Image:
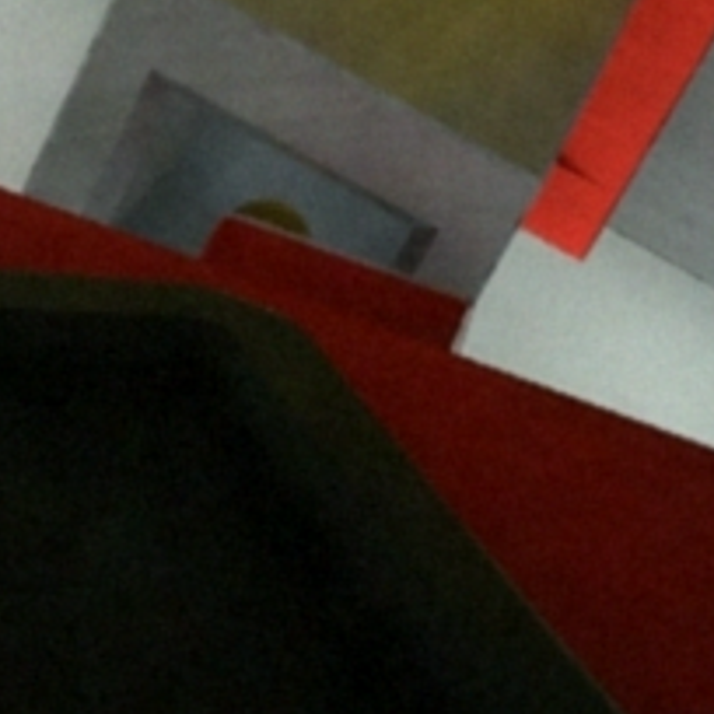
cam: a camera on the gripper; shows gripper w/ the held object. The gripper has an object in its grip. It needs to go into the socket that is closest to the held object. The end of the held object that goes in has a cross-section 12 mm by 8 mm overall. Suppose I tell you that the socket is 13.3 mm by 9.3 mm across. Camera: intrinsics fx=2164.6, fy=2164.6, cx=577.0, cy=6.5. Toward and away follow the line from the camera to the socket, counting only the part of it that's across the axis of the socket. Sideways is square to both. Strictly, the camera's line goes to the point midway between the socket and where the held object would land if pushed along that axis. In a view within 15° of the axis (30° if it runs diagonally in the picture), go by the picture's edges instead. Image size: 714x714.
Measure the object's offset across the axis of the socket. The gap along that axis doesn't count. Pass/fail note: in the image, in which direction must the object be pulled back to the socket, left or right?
Left
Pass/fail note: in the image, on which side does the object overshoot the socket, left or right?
Right
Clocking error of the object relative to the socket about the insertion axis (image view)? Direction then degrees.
CCW 11 deg
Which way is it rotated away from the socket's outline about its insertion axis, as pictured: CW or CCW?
CCW
